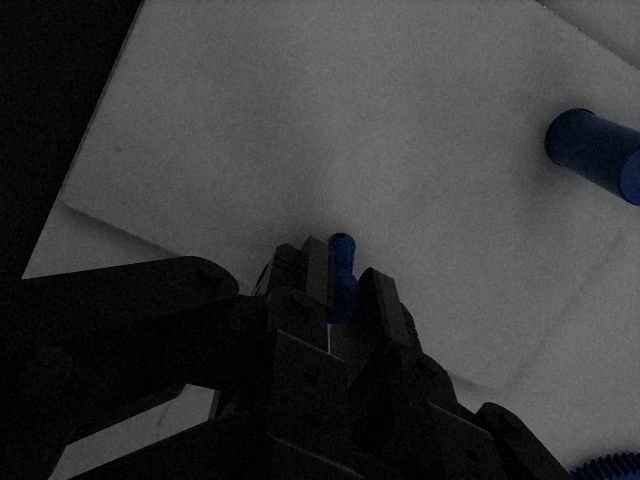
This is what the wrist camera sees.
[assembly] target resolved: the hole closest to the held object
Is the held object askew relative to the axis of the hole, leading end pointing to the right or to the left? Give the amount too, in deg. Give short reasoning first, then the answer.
Leading end at [340, 249]
20 mm back along its center line: [335, 286]
If it were straight, that would be at [352, 280]
The difference has a component of 18.4 px to the left
At about 3.85 px/mm, that's 18.4 / 3.85 = 4.8 mm
Its tail end leans asin(4.8 / 20) = 14° that way, so its leading end points to the right
=> 14° right

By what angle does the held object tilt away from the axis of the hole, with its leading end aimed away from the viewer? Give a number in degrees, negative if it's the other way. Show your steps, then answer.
Leading end at [340, 249]
20 mm back along its center line: [335, 286]
If it were straight, that would be at [352, 280]
The difference has a component of 1.2 px away from the viewer
At about 3.42 px/mm, that's 1.2 / 3.42 = 0.4 mm
Its tail end leans asin(0.4 / 20) = 1° that way, so its leading end points toward the viewer
=> -1

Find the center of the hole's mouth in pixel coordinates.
[340, 247]

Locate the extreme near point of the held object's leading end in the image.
[336, 237]

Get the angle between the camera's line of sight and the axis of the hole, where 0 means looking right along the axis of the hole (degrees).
24

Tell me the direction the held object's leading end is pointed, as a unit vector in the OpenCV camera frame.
[0.10, -0.46, 0.88]

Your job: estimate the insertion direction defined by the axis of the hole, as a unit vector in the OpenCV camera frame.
[-0.12, -0.38, 0.92]

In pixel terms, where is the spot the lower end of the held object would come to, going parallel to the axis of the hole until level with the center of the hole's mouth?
[339, 247]
